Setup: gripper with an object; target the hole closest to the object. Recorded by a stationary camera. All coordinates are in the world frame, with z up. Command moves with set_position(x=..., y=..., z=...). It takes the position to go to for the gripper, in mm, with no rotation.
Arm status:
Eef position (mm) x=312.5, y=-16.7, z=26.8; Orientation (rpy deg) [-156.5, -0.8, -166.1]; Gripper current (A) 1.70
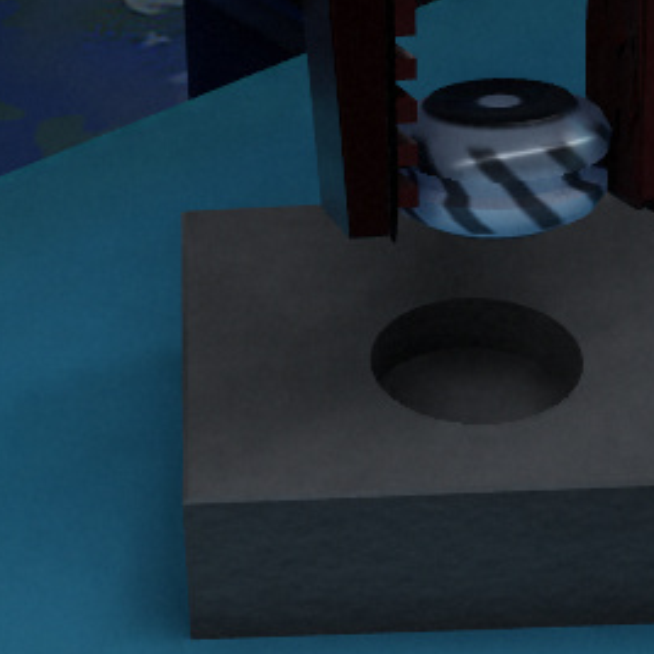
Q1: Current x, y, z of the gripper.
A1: x=312.5, y=-16.7, z=26.8

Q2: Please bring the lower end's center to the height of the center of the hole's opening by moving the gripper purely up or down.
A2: set_position(x=312.5, y=-16.7, z=6.2)
